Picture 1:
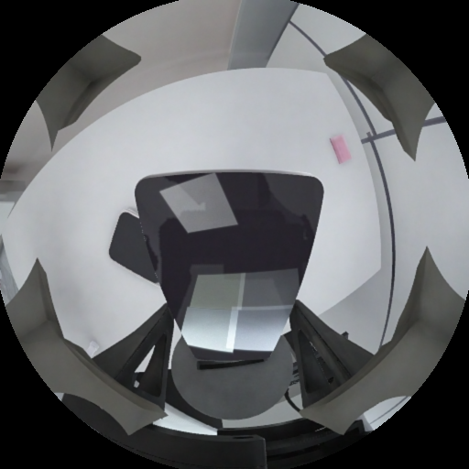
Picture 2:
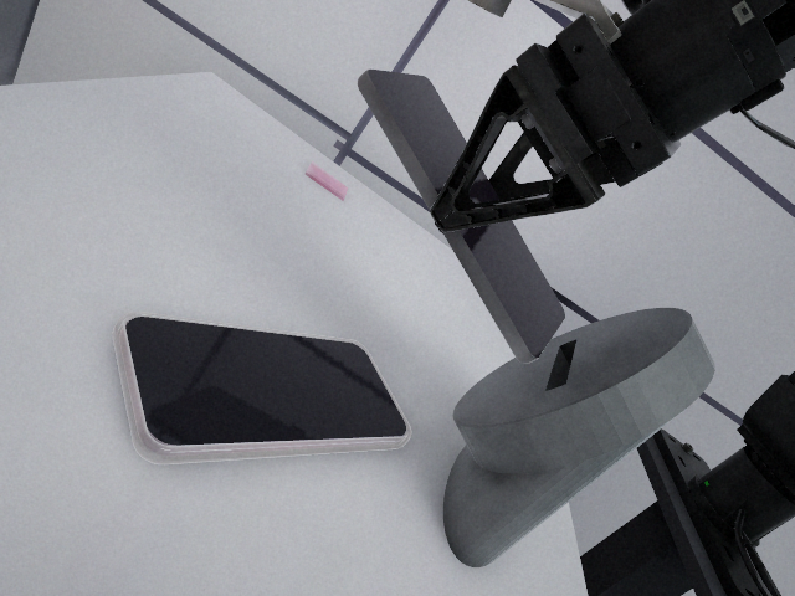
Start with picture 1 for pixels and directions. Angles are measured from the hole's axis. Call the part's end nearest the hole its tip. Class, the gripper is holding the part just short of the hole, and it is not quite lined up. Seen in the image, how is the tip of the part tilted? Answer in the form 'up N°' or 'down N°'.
down 3°

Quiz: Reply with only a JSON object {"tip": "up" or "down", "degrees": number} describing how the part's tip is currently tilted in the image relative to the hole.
{"tip": "down", "degrees": 3}

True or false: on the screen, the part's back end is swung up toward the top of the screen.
True

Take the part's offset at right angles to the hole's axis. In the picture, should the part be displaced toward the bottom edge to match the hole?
Yes

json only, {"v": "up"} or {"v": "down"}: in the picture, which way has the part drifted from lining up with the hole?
{"v": "up"}

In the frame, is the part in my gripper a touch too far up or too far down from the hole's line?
up

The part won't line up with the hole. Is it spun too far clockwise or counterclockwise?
It's spun 8° too far clockwise.

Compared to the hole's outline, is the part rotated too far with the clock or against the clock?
with
